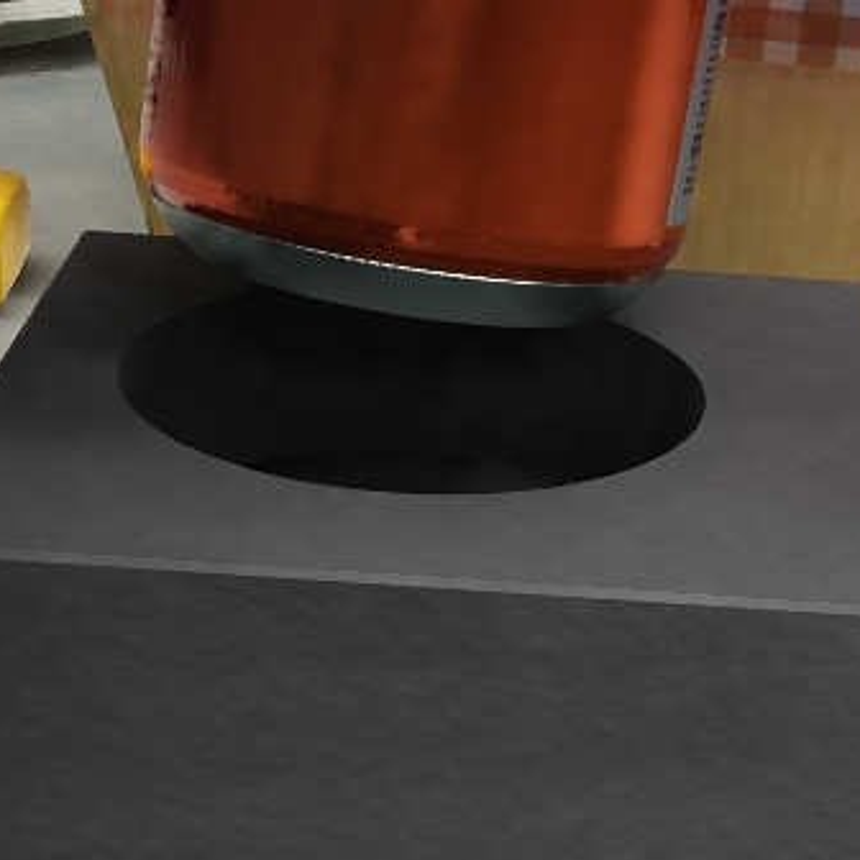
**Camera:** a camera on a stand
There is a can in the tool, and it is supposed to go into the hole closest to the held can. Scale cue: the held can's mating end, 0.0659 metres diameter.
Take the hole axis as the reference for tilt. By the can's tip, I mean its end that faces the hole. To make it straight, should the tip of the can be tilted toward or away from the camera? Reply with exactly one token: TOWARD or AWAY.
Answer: AWAY

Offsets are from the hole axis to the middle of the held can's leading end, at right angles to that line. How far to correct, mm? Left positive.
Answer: -2.1 mm

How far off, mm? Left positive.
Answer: 2.1 mm

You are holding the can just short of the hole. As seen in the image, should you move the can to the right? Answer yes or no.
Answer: Yes

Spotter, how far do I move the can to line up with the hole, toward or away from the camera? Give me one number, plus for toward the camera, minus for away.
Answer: +17.2 mm

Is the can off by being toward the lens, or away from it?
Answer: Away from the lens, 17.2 mm.

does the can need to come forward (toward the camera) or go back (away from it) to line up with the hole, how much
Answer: forward, 17.2 mm

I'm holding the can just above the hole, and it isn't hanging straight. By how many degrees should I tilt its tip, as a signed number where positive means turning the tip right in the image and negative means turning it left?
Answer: 6.1°

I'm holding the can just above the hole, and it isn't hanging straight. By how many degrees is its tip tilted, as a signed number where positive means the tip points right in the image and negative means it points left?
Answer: -6.1°

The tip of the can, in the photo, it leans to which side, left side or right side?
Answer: left
